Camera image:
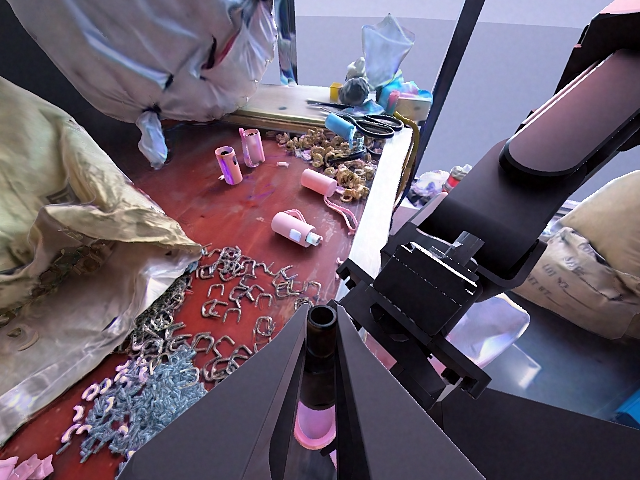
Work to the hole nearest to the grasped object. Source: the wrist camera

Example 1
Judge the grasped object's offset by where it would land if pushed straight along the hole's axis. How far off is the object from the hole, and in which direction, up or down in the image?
13 mm up

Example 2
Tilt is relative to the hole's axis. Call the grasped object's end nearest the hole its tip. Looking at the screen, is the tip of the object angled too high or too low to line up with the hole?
Too low

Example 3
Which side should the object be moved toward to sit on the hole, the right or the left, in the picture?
left
